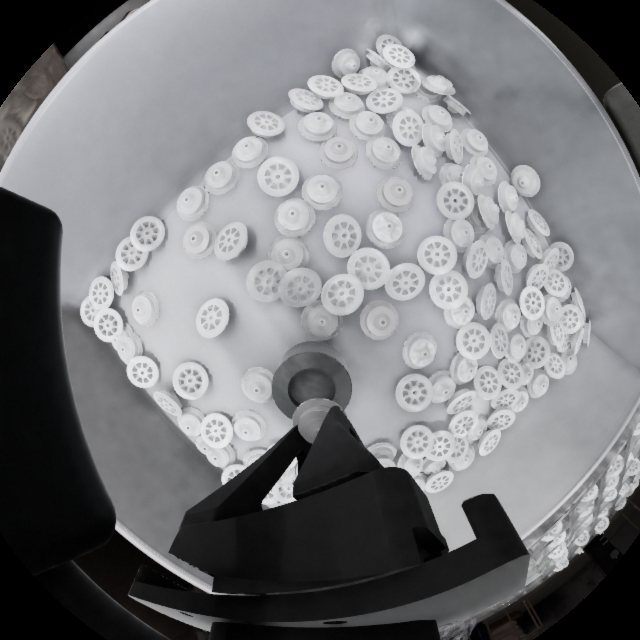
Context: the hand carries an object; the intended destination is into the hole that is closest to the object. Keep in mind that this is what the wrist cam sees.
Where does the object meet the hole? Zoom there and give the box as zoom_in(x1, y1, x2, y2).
zoom_in(210, 310, 350, 450)
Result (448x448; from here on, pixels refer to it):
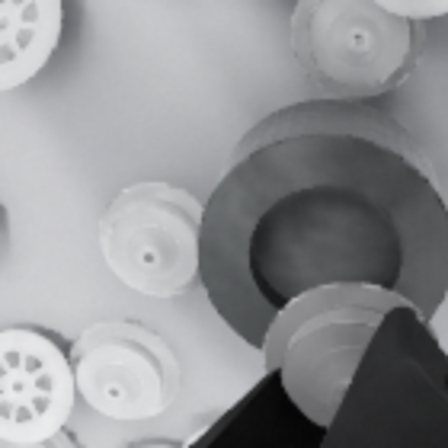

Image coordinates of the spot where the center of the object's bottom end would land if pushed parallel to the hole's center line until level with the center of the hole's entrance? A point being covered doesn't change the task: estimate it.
(350, 277)

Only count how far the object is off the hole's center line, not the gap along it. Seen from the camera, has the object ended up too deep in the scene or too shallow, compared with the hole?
Too deep

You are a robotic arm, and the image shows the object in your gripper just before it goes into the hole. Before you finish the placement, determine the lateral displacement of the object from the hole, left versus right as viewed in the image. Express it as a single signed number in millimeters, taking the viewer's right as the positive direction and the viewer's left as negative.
+5 mm

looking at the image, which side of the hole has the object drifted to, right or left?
right

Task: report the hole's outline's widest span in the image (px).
152 px

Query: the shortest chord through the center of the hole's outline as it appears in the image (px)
137 px

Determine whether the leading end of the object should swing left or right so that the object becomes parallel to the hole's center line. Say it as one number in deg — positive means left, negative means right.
3

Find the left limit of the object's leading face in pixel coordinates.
(264, 350)

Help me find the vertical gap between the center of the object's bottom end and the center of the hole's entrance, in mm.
30 mm

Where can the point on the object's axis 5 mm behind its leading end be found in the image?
(350, 371)

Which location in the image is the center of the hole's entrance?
(325, 258)

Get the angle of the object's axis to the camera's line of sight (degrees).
33°

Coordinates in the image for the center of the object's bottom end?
(351, 355)
